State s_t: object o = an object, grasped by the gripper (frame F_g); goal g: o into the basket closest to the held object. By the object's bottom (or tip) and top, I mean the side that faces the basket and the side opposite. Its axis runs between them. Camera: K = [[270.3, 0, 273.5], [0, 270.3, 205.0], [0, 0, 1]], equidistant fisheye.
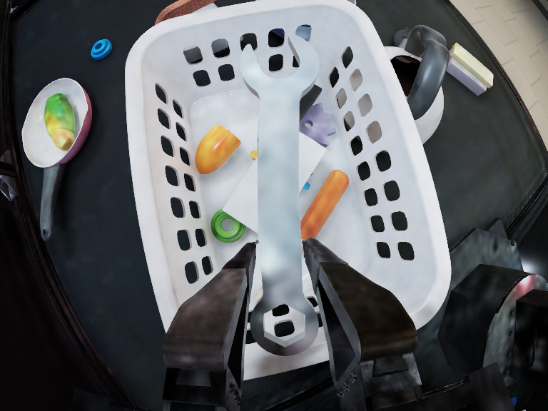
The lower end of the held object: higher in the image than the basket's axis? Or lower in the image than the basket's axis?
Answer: Lower

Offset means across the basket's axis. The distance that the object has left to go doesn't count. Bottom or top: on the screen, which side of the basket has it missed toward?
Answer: bottom

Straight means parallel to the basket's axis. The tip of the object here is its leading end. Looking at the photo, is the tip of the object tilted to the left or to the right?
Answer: To the right.

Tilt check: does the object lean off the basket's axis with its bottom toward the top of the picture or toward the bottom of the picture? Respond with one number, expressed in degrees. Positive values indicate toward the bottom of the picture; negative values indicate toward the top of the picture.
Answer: -3.8

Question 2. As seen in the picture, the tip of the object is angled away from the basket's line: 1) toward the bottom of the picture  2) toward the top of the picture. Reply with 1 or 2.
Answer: 2

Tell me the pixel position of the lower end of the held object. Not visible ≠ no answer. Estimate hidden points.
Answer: (286, 188)

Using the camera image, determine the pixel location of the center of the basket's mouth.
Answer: (283, 154)

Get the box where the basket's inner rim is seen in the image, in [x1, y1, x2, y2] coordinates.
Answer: [141, 4, 438, 367]

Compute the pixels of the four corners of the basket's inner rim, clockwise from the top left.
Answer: (141, 41), (346, 4), (438, 300), (198, 367)

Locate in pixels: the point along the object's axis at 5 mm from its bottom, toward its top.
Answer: (286, 187)

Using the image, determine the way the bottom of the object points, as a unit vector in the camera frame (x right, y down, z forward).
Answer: [0.03, 0.02, 1.00]

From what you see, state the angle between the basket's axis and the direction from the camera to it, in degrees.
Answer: 16.3°

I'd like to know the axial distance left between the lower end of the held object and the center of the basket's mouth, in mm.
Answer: 19.0 mm

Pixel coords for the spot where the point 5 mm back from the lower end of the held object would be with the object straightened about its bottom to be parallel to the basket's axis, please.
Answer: (287, 187)

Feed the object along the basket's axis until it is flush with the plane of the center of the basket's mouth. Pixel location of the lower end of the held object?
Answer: (284, 193)

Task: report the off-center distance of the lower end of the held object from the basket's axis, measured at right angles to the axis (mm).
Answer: 24.7 mm
